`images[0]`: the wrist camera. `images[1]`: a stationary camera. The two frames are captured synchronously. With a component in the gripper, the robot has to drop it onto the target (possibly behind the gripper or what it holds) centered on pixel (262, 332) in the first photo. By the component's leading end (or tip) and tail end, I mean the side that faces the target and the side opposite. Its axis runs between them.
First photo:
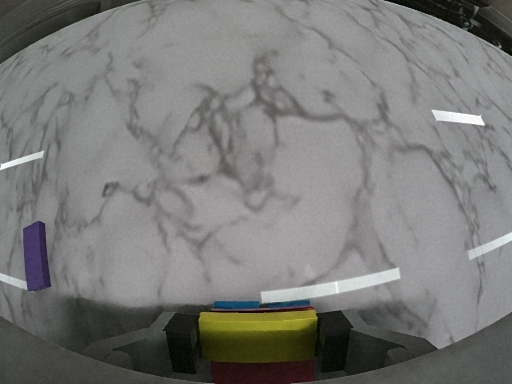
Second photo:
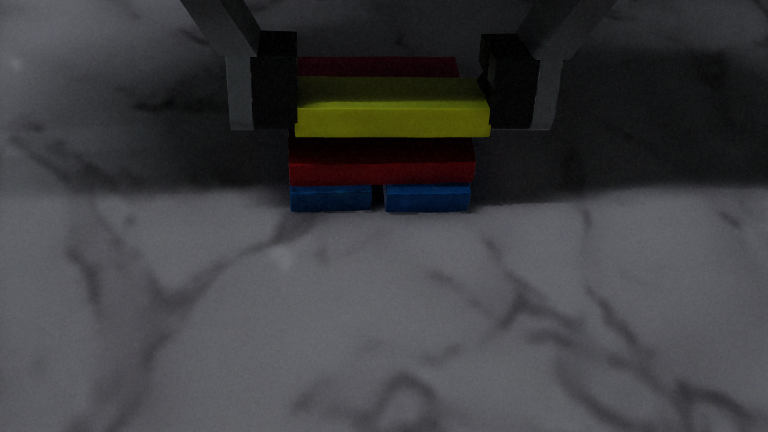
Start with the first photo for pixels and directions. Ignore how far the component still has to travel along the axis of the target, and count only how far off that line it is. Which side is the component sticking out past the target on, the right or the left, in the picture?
left
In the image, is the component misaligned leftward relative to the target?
Yes
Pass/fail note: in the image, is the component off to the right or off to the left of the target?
Off to the left
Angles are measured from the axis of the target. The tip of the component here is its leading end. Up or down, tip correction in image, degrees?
Down 20°
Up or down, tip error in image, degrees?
Up 20°
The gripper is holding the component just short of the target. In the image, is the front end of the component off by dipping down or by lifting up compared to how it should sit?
up
